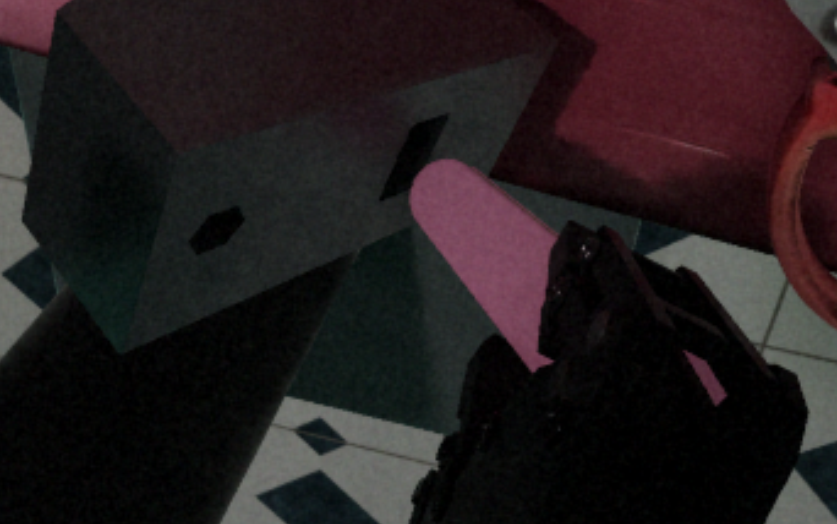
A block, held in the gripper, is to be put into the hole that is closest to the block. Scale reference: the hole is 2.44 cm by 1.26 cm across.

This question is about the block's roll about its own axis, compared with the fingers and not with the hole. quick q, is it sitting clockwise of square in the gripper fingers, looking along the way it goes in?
yes
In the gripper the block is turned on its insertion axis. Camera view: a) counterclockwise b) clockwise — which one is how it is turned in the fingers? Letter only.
b
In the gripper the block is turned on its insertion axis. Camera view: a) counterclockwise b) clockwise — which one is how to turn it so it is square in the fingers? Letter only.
a
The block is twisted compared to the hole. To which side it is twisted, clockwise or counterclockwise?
Clockwise
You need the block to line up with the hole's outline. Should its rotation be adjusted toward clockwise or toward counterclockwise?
It should be adjusted toward counterclockwise.
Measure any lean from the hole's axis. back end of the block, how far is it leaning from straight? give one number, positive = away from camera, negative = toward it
-3.6°
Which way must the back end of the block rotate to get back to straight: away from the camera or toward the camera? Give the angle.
Away from the camera, 3.6°
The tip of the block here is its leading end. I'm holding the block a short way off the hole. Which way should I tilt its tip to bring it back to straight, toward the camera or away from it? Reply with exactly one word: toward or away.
toward
